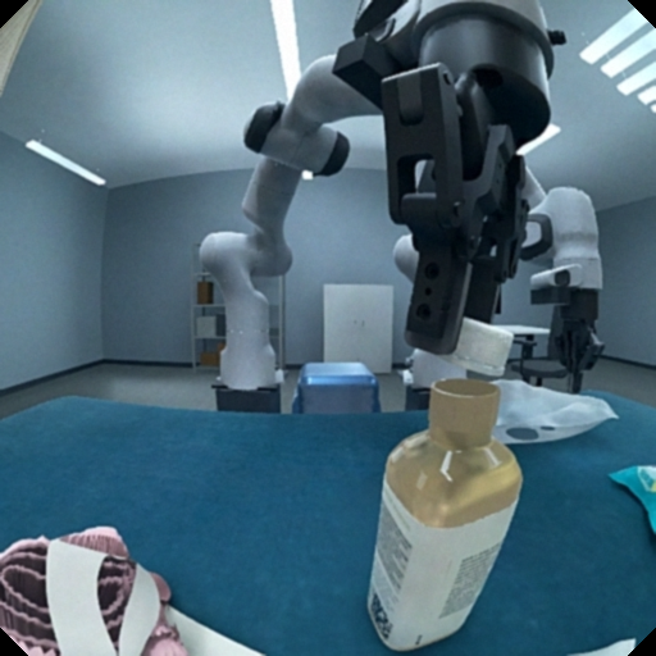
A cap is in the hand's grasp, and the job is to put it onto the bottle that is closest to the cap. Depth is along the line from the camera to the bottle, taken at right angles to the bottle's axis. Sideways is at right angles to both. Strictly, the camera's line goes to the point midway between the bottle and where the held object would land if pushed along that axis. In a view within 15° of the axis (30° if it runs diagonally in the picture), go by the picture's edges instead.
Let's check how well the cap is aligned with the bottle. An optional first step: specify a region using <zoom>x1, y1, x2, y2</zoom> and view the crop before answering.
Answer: <zoom>380, 310, 520, 450</zoom>
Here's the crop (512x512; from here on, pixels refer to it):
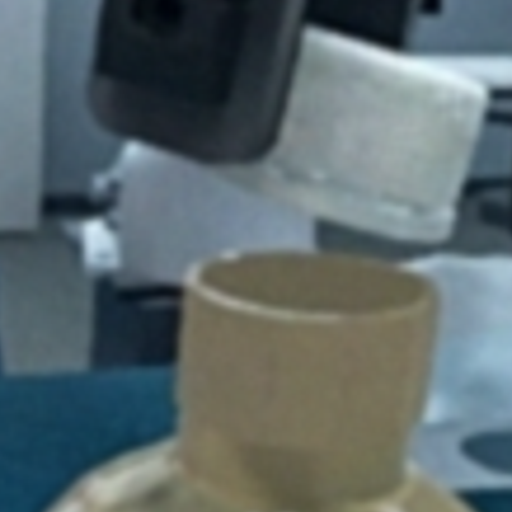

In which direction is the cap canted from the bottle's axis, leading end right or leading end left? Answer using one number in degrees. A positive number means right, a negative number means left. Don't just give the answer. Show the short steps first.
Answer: Leading end at (307, 186)
10 mm back along its center line: (333, 110)
If it were straight, that would be at (312, 106)
The difference has a component of 20.7 px right
At about 7.87 px/mm, that's 20.7 / 7.87 = 2.6 mm
Its upper end leans asin(2.6 / 10) = 15° that way, so its leading end points left
Answer: -15

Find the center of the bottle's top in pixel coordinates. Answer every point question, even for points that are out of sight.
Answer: (312, 281)

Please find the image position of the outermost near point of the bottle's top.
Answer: (309, 318)

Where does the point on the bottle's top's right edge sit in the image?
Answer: (440, 289)

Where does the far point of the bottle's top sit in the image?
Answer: (314, 251)

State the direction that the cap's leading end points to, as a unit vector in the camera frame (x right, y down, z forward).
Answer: [-0.25, 0.95, 0.18]

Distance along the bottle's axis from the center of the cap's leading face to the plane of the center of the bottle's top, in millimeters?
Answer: 10.7 mm

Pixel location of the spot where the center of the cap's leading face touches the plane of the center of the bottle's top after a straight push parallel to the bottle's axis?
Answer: (301, 269)
